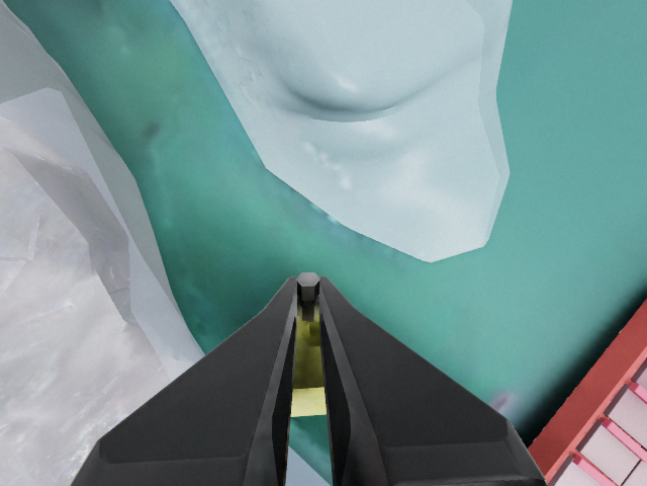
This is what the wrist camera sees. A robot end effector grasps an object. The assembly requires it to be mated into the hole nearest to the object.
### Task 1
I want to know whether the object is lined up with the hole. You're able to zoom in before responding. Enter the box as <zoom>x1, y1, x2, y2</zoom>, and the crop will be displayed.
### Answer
<zoom>260, 250, 370, 360</zoom>
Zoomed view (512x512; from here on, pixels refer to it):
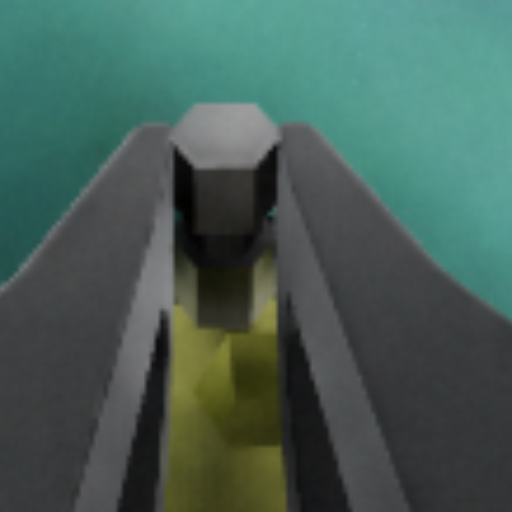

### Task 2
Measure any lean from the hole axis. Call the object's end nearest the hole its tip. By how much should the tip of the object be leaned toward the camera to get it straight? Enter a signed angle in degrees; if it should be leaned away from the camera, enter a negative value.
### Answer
-7.9°

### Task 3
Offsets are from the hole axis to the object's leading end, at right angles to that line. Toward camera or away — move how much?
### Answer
7 mm toward the camera.

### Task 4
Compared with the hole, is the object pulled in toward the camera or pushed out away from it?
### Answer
Pushed out

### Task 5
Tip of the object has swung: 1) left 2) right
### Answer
1

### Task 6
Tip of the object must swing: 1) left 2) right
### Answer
2

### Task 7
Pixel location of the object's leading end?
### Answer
(223, 296)

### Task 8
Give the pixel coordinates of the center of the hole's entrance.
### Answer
(263, 386)

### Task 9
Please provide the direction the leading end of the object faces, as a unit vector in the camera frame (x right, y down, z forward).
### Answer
[-0.04, 0.86, 0.51]

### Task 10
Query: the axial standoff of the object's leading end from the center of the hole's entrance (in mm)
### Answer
5 mm

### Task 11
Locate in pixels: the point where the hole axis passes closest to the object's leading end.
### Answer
(260, 354)

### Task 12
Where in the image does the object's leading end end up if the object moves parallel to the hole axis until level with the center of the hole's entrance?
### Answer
(227, 329)
